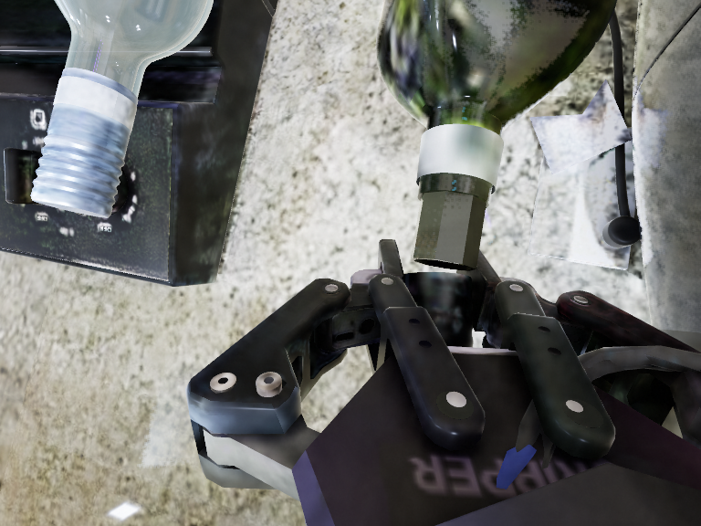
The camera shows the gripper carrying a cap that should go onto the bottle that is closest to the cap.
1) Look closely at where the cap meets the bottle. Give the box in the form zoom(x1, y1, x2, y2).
zoom(370, 220, 510, 360)
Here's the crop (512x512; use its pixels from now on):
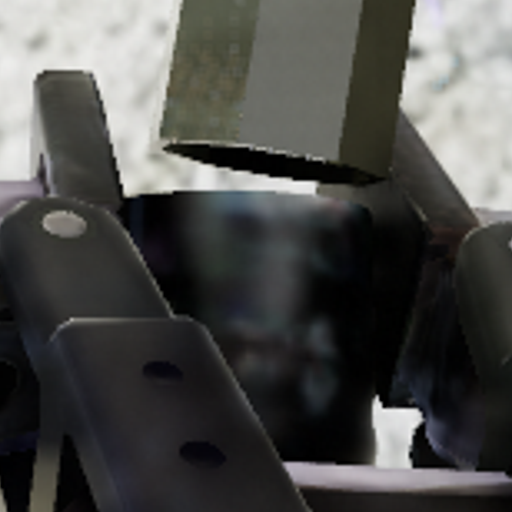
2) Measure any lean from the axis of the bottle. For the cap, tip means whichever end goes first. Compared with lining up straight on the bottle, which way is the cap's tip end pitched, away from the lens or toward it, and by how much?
Away from the lens, 5°
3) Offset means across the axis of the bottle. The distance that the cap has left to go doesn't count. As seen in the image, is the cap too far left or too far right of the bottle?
Too far left
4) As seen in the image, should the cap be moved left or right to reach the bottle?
Right
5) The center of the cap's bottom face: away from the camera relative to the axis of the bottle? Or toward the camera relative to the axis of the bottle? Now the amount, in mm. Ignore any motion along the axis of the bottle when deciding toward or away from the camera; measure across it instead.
Can't tell exactly from this view: somewhere between 2 mm toward and 11 mm away. I'd look again from closer, or from another side.
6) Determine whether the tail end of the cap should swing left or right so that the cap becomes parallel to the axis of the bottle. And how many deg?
Left, 9°
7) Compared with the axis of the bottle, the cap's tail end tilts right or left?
Right
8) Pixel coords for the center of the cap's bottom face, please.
(228, 215)
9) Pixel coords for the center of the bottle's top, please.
(263, 163)
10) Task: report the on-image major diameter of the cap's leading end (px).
280 px
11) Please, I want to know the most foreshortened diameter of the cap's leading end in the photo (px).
47 px
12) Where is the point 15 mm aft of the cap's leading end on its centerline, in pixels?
(229, 349)
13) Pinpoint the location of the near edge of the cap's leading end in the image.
(229, 189)
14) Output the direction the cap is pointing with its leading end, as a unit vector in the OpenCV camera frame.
[0.04, -0.98, 0.20]
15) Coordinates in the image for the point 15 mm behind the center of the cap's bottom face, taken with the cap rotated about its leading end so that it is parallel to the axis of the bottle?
(206, 347)
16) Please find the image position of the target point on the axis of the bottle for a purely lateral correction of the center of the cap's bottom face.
(255, 213)
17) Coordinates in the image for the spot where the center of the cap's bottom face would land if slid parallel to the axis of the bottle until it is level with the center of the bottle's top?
(236, 168)
